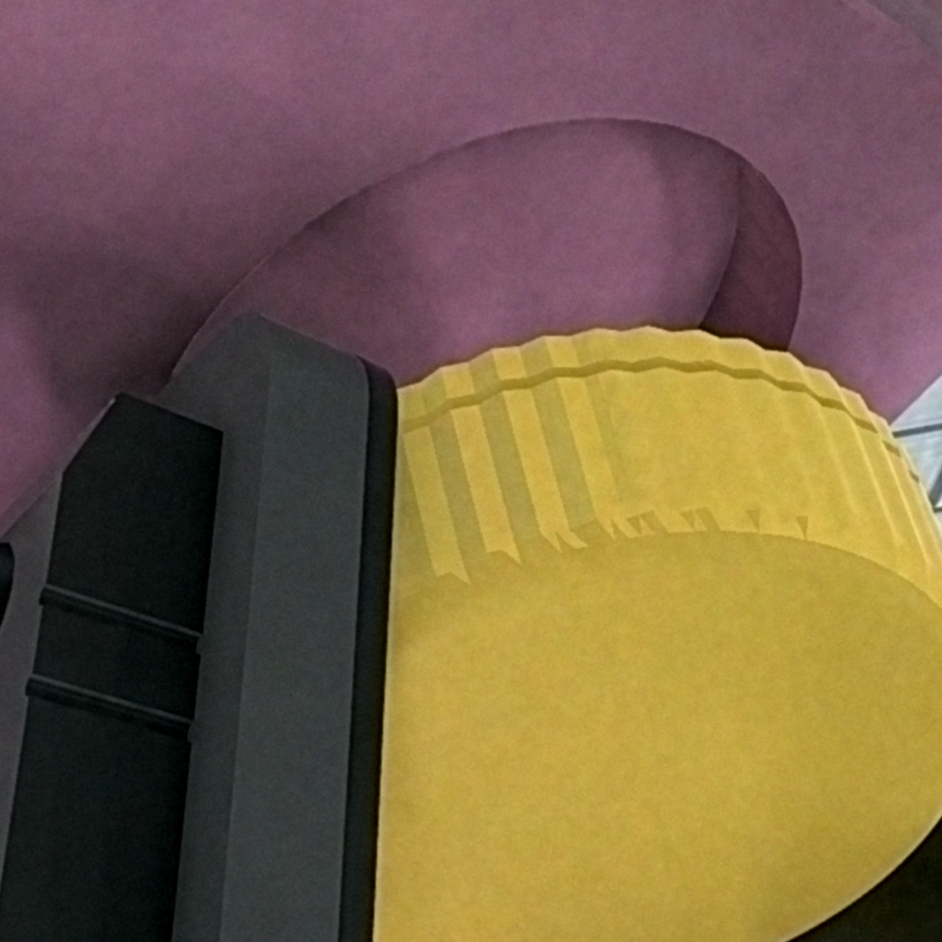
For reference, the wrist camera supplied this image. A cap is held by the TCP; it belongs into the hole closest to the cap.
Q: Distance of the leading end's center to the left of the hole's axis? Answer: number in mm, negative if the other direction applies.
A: 1.1
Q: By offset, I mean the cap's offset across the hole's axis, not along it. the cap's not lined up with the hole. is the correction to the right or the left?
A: to the right
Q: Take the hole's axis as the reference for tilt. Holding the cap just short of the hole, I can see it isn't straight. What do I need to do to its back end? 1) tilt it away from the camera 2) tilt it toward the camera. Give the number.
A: 1
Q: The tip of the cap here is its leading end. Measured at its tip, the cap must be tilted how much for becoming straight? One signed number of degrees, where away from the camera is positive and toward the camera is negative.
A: -13.2°
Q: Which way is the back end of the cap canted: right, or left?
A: It's canted left.
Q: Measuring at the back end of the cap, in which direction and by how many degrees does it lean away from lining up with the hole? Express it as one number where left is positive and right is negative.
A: +10.2°
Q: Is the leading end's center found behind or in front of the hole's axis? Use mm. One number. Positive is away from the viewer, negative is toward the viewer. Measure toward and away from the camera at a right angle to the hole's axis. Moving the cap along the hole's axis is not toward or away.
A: -0.4
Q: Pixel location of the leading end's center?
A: (581, 611)
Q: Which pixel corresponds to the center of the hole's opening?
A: (489, 409)
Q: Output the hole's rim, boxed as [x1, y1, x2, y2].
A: [143, 117, 801, 640]
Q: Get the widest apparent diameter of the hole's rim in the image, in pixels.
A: 718 px
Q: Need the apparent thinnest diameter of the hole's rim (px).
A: 437 px
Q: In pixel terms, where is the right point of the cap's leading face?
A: (916, 474)
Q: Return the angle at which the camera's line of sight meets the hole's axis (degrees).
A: 53.1°
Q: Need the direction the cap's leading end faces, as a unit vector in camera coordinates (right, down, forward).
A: [-0.21, -0.71, 0.67]
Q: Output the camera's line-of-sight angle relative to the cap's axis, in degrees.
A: 47.5°
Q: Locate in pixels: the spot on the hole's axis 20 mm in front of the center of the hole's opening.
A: (636, 665)
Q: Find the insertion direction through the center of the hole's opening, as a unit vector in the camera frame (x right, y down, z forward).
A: [-0.44, -0.75, 0.50]
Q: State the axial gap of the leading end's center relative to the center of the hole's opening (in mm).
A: 15.5 mm
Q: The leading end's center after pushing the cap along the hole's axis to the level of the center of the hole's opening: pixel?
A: (471, 415)
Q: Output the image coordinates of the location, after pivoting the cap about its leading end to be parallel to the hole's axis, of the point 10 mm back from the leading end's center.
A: (661, 753)
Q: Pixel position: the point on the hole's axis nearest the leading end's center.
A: (601, 604)
